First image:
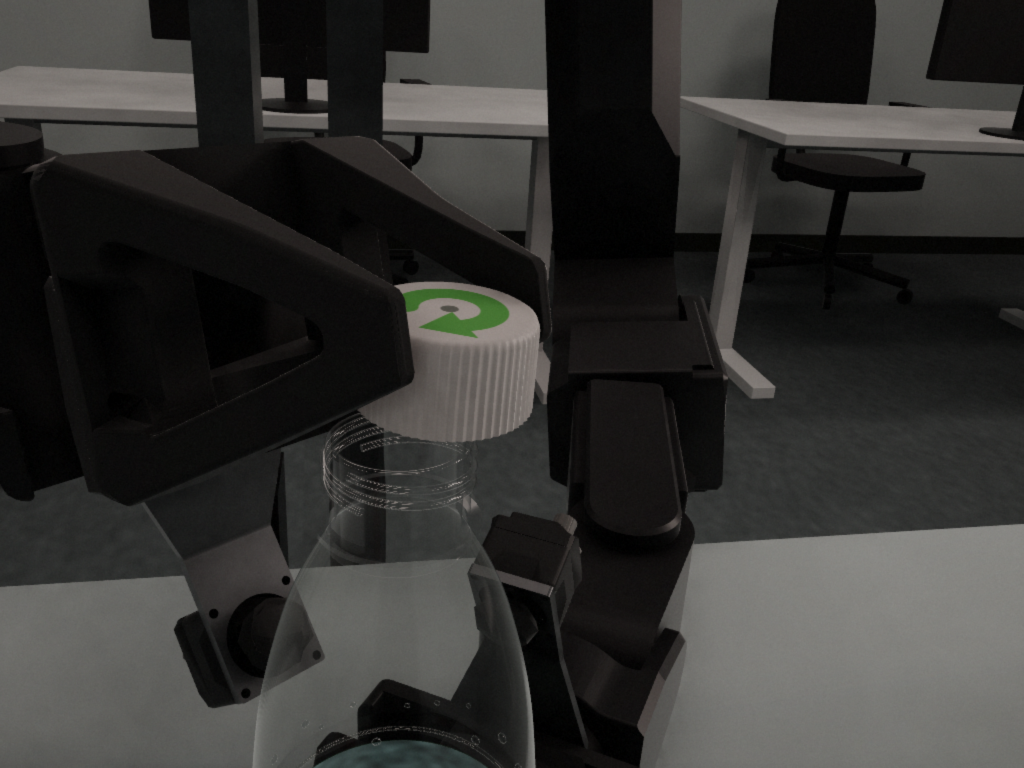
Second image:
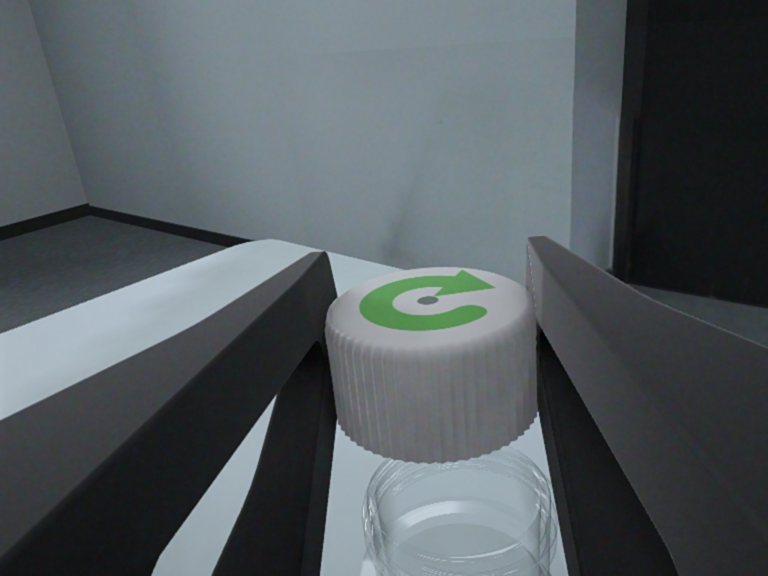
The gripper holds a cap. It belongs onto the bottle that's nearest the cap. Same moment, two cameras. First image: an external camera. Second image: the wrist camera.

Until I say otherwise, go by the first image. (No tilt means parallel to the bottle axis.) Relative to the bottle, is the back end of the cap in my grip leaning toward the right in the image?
Yes
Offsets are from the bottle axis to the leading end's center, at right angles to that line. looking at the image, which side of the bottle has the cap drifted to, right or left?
right
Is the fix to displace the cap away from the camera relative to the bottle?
Yes
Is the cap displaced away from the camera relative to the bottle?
No
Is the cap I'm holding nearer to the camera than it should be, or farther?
It's nearer than it should be.
